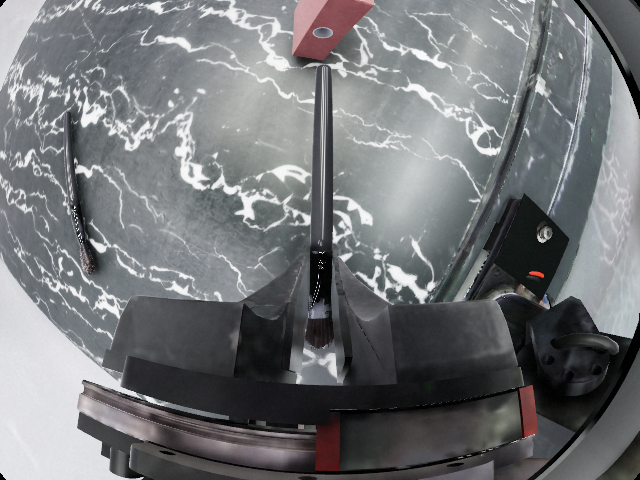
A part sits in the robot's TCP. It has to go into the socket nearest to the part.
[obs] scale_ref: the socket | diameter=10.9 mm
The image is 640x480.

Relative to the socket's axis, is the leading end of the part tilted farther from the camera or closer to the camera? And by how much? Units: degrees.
0°
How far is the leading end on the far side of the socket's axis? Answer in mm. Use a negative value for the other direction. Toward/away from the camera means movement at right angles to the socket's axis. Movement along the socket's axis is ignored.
-5
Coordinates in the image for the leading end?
(323, 65)
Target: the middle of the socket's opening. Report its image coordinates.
(322, 32)
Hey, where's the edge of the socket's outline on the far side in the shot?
(322, 37)
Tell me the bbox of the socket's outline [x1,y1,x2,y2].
[314, 28, 331, 37]
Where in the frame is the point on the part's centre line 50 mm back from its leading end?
(323, 146)
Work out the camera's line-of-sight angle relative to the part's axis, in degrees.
61°
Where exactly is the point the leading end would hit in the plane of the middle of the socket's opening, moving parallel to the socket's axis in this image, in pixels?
(323, 28)
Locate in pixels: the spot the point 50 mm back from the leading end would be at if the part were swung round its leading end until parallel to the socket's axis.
(323, 146)
